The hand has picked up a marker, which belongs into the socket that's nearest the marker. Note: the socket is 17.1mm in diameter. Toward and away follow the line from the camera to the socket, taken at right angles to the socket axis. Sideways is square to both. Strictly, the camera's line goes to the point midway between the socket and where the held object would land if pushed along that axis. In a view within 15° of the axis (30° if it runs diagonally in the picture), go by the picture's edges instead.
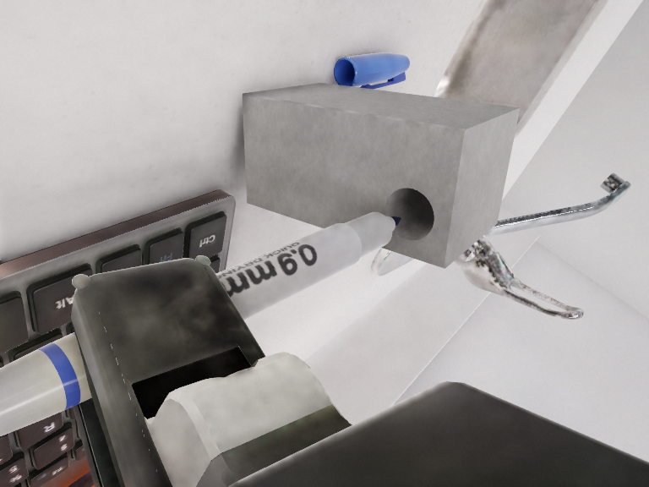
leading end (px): (400, 218)
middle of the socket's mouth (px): (408, 214)
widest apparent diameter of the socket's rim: 55 px
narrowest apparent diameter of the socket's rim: 46 px
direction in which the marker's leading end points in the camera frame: [0.62, -0.27, 0.74]
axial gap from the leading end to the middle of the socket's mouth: 0.0027 m
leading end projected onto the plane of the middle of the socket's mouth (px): (404, 216)

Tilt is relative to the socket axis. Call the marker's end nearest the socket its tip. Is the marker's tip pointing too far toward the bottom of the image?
Yes

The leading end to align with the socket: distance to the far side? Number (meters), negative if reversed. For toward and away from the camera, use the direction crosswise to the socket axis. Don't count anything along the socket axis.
-0.0017

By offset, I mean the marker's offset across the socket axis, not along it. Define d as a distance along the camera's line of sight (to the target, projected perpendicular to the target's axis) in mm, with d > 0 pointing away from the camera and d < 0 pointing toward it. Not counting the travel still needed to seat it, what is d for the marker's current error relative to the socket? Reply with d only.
1.7
